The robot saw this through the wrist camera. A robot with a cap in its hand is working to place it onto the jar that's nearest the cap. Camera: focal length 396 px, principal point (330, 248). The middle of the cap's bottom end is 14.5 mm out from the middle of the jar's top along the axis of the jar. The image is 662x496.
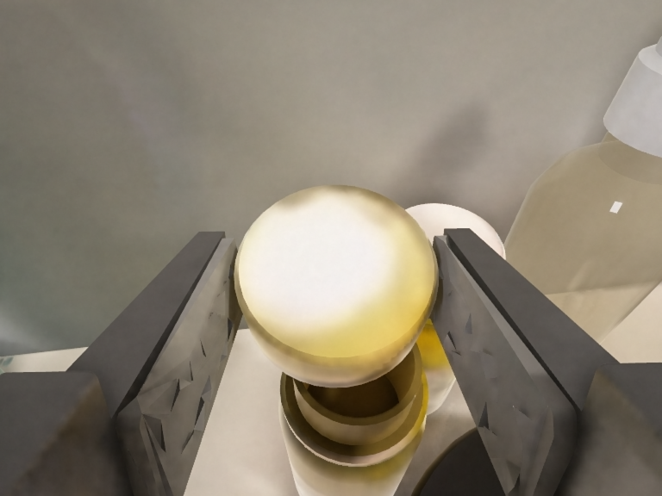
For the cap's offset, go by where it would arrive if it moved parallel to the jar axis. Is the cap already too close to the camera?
No
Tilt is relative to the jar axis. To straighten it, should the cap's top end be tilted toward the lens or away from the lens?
Away from the lens, 13 degrees.
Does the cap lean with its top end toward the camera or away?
toward
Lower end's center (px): (335, 298)
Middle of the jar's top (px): (356, 358)
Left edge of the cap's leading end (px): (248, 292)
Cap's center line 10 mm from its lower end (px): (336, 273)
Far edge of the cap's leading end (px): (340, 225)
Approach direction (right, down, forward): [0.00, 0.69, 0.73]
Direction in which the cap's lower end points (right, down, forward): [-0.01, 0.51, 0.86]
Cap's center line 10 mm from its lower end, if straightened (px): (335, 262)
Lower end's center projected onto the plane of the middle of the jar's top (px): (334, 339)
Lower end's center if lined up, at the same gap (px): (360, 318)
